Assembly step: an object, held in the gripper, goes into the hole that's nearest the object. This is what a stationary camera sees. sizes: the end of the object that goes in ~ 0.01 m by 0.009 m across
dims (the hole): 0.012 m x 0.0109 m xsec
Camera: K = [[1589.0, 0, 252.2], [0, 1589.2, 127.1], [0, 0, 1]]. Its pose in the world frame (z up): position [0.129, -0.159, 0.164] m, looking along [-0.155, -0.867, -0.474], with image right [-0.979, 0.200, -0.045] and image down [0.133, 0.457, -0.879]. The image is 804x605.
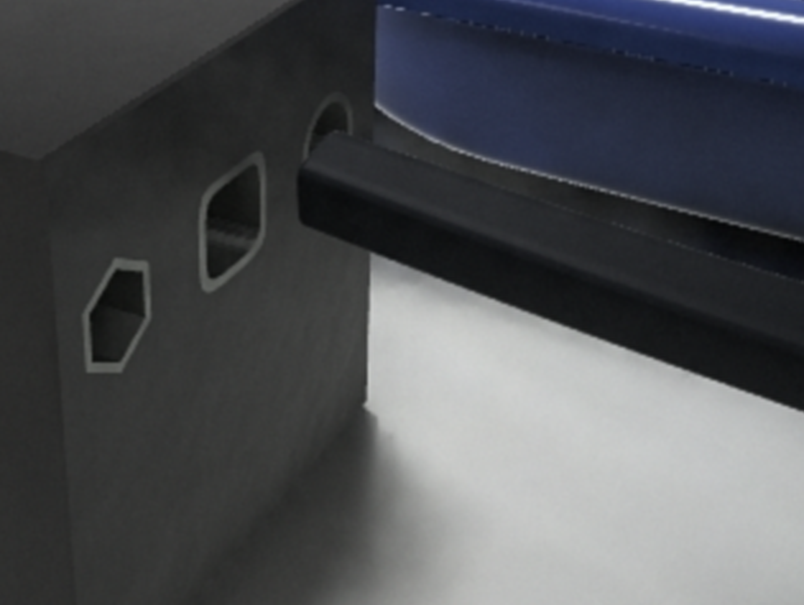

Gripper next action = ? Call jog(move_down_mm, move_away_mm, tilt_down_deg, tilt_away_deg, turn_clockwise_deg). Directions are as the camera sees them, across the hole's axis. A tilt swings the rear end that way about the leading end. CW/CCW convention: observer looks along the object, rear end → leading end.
jog(7.0, -1.2, -4, -3, 9)
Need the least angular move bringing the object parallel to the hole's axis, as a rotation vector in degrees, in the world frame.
[3, 4, 0]
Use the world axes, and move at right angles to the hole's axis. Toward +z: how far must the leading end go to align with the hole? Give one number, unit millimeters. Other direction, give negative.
-5.1
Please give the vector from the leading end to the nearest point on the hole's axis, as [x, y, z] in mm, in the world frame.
[3.3, 3.7, -5.1]
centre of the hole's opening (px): [233, 222]
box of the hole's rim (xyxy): [204, 157, 260, 288]
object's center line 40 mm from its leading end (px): [669, 291]
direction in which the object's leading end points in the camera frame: [-0.87, -0.27, 0.41]
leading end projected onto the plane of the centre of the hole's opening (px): [253, 162]
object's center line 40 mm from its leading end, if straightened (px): [672, 264]
